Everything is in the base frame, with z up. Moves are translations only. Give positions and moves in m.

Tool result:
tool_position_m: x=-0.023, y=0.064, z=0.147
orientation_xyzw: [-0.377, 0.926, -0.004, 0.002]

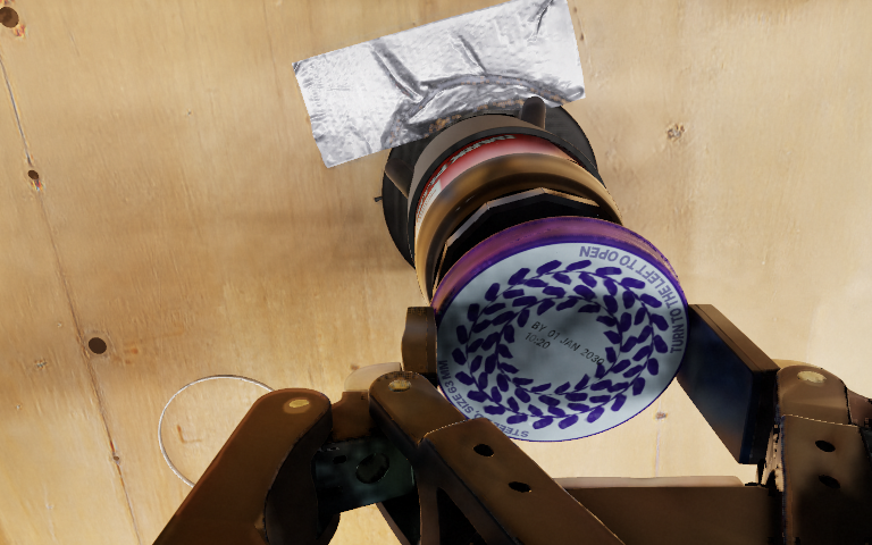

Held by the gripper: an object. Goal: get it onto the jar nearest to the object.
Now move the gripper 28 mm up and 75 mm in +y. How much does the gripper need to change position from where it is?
x=0.000, y=0.075, z=0.028
